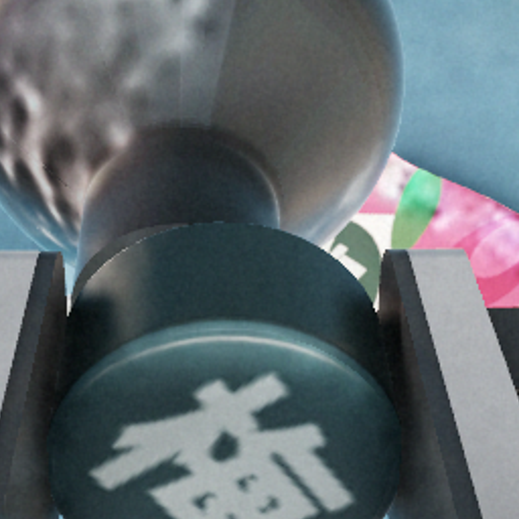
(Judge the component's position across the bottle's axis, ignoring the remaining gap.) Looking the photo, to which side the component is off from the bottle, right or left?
Right

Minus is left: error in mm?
4.4 mm

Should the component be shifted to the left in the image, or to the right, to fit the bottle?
It should be shifted to the left.

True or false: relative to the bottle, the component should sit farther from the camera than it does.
True

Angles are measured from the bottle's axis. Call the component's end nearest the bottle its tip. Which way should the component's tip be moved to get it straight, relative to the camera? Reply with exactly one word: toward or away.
toward

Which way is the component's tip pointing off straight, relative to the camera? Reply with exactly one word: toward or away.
away
